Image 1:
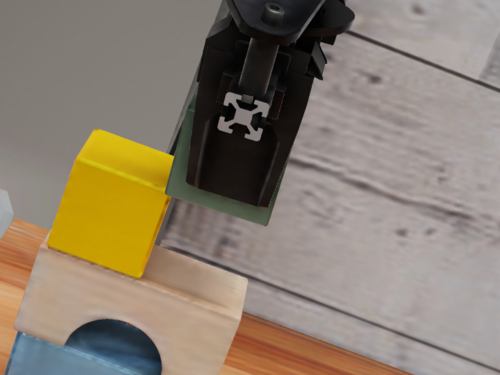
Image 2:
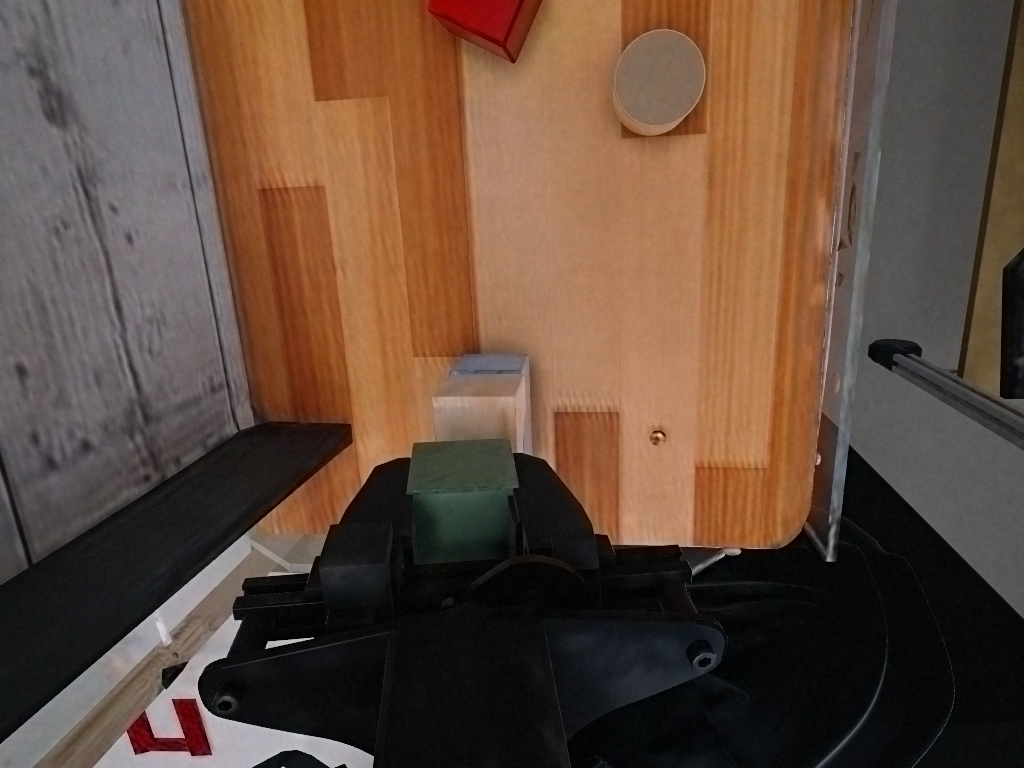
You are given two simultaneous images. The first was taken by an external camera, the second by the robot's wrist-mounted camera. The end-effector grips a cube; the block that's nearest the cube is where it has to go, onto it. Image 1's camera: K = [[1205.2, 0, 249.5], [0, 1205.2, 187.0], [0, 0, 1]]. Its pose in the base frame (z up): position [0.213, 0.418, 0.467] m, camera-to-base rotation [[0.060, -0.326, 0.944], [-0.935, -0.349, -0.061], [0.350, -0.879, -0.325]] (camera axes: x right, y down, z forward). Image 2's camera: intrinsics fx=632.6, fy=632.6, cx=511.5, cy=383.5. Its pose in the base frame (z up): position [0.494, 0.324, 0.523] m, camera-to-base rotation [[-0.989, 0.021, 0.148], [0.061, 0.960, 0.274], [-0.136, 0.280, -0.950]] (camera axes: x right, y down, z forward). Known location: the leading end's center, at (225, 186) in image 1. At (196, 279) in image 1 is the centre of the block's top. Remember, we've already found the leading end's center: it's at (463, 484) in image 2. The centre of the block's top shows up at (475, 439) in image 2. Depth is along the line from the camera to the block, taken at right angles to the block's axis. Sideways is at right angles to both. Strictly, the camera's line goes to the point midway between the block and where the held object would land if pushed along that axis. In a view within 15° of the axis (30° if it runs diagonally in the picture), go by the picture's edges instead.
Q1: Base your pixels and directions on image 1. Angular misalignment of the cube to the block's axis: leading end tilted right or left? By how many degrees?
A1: right, 4°
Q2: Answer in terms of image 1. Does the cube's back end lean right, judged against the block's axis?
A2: no
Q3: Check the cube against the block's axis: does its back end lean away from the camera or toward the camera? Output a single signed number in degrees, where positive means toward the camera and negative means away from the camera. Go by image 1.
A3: 13
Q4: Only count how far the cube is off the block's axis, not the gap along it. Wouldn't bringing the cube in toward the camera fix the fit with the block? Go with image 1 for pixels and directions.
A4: No
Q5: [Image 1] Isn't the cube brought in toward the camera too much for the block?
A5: Yes
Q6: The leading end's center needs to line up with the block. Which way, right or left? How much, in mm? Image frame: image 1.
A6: right, 2 mm
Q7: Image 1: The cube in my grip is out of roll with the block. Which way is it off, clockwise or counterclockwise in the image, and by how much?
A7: Clockwise, by 2°.
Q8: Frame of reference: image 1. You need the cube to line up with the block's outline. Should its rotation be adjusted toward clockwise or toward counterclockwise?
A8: It should be adjusted toward counterclockwise.
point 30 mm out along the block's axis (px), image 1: (231, 190)
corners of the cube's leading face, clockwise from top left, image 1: (186, 146), (282, 177), (267, 228), (163, 195)
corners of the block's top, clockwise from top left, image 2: (430, 396), (515, 396), (519, 482), (437, 480)
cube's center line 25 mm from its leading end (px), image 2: (465, 531)
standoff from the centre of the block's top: 31 mm
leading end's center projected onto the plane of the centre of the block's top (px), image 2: (482, 445)
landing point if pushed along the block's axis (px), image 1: (188, 280)
